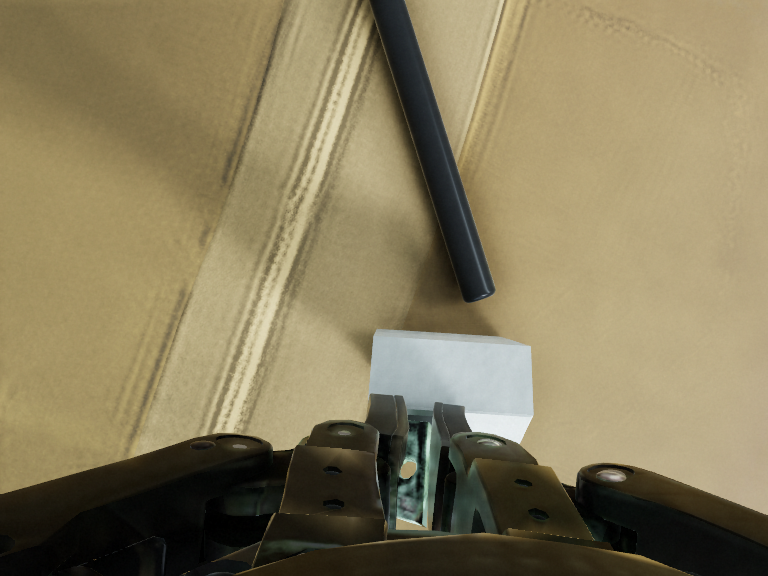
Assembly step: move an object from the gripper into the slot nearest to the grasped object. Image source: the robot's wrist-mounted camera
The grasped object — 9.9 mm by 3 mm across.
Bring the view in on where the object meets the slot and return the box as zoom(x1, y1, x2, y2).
zoom(330, 370, 520, 560)
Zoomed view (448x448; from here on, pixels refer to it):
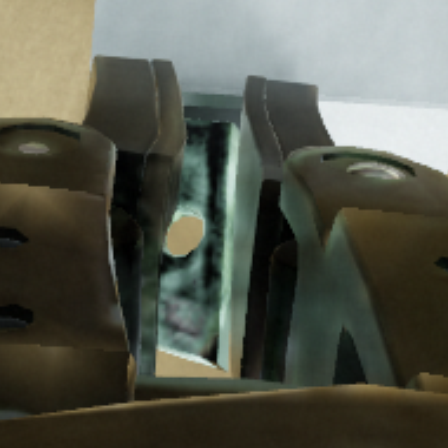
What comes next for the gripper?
Roll the object 20.3 degrees clockwise, as seen from its tail end. Move the object 2.7 mm away from the camera. Then guide it straight in.
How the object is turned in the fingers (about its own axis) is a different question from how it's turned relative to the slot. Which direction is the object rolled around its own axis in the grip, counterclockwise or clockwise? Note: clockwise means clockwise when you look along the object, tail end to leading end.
Counterclockwise
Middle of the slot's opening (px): [189, 116]
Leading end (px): [191, 116]
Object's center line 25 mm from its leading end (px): [176, 362]
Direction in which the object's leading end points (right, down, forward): [0.07, -0.86, 0.50]
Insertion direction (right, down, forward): [0.07, -0.85, 0.52]
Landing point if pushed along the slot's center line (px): [191, 107]
